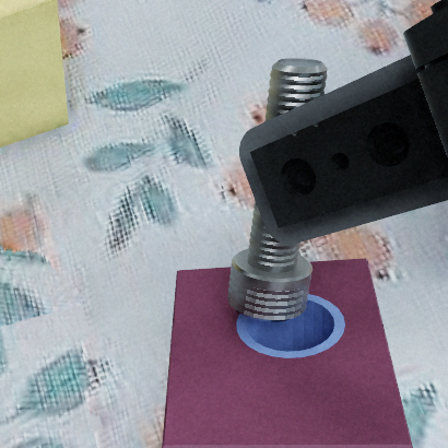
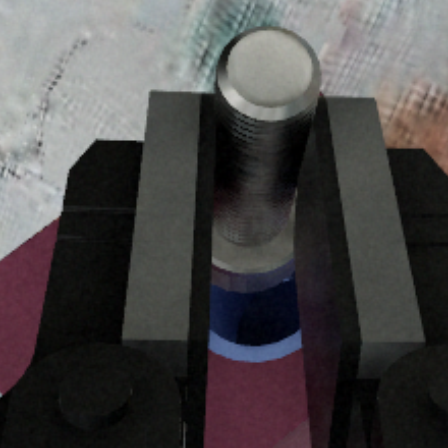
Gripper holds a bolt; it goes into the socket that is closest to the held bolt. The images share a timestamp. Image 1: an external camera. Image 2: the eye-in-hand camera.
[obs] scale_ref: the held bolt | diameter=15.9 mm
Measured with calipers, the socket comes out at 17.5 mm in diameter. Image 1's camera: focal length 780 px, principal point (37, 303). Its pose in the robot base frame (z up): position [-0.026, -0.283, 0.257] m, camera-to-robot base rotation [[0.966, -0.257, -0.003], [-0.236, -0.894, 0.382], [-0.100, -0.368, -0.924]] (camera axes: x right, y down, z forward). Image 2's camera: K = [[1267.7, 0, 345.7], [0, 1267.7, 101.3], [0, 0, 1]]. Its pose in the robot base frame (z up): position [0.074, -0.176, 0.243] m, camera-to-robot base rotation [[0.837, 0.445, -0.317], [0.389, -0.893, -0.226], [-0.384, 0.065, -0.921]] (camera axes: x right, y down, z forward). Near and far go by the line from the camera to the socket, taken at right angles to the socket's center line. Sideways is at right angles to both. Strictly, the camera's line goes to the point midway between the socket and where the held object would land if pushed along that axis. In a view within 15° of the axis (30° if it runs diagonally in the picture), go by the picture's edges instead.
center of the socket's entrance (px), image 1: (289, 323)
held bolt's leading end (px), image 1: (265, 305)
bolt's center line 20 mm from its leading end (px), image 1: (278, 216)
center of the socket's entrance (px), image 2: (258, 278)
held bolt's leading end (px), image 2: (245, 233)
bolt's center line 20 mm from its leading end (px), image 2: (253, 179)
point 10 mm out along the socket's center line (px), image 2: (242, 253)
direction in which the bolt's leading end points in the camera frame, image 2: [-0.12, 0.40, 0.91]
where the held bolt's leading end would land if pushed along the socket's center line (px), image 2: (250, 242)
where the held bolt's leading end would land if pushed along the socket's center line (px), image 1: (266, 318)

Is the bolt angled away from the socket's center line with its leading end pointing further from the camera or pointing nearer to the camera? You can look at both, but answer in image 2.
further

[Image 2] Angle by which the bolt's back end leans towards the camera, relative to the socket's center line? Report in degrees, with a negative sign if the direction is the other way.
8.3

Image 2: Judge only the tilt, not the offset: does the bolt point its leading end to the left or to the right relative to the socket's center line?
left

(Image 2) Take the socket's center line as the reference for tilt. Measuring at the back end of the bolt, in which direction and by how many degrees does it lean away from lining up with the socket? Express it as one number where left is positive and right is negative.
-10.9°

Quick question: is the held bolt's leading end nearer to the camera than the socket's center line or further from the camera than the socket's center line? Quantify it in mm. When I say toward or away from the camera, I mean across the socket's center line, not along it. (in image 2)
5 mm further

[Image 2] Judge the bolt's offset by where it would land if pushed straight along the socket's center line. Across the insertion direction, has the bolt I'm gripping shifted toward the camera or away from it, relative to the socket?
It has shifted away from the camera.
